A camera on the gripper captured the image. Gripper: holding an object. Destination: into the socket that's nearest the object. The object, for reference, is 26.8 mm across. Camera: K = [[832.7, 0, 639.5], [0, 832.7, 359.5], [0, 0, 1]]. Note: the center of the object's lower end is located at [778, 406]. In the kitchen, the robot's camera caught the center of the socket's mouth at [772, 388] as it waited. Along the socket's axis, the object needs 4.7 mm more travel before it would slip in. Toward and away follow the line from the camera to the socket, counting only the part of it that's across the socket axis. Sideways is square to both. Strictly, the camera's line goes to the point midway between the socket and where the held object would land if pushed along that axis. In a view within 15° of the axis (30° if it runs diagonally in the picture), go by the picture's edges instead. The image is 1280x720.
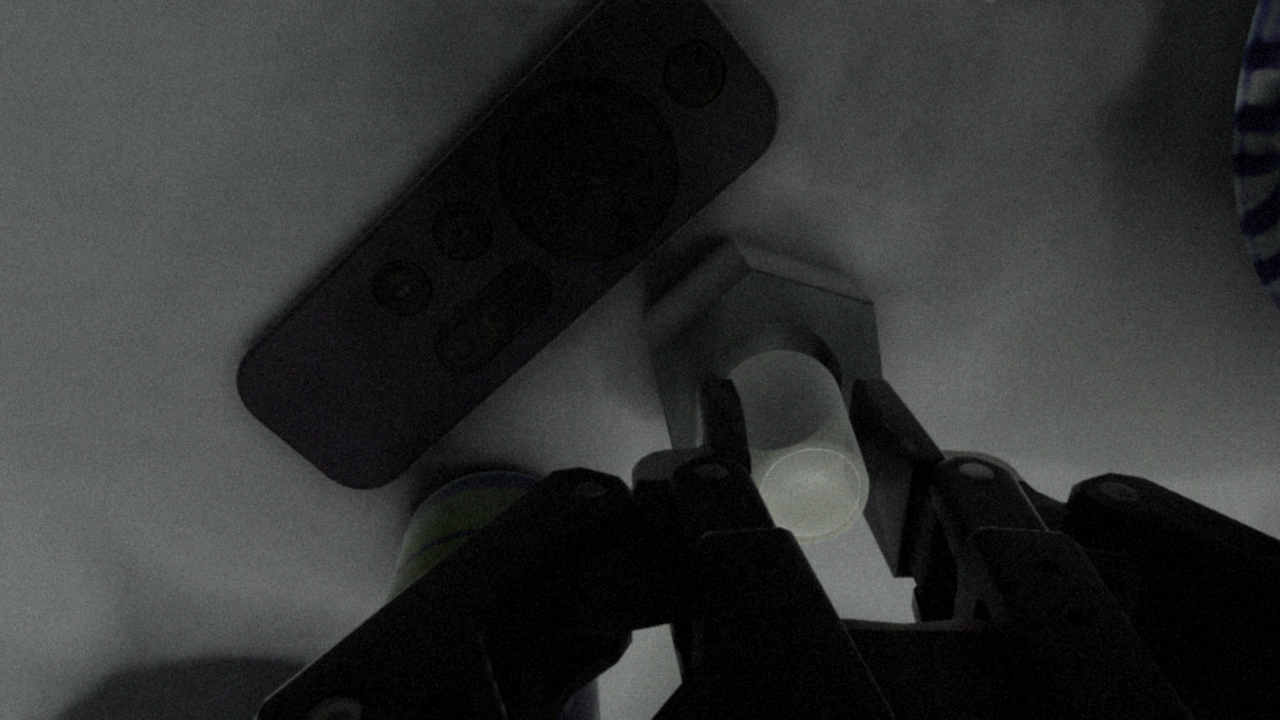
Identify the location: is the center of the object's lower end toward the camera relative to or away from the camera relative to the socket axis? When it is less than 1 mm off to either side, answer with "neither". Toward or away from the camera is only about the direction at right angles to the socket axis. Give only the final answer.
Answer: Away

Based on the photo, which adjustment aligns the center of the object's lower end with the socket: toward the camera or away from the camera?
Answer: Toward

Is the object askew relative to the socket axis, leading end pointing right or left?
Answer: Right

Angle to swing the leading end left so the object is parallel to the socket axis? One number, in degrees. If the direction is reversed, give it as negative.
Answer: +3
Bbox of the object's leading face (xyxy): [716, 349, 840, 460]
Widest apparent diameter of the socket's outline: 141 px
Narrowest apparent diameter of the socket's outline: 124 px
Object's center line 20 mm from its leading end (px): [793, 452]
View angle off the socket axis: 28 degrees
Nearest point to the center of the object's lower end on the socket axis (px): [777, 398]
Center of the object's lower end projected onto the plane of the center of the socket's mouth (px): [773, 397]
